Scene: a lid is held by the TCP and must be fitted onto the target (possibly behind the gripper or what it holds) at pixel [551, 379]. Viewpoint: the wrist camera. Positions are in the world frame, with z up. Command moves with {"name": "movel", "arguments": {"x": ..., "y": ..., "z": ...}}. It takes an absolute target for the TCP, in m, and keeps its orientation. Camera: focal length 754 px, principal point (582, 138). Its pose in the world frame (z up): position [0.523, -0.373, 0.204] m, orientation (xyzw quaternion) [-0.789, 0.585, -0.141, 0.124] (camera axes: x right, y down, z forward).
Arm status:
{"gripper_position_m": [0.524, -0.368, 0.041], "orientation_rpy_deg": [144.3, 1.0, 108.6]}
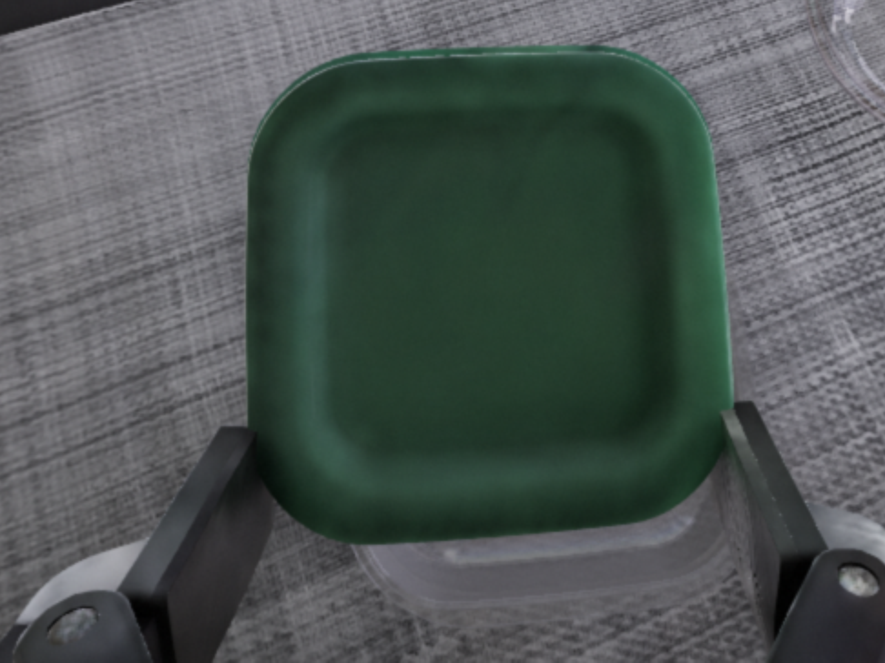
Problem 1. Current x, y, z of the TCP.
[0.524, -0.368, 0.041]
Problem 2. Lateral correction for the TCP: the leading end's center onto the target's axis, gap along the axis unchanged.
{"name": "movel", "arguments": {"x": 0.511, "y": -0.385, "z": 0.041}}
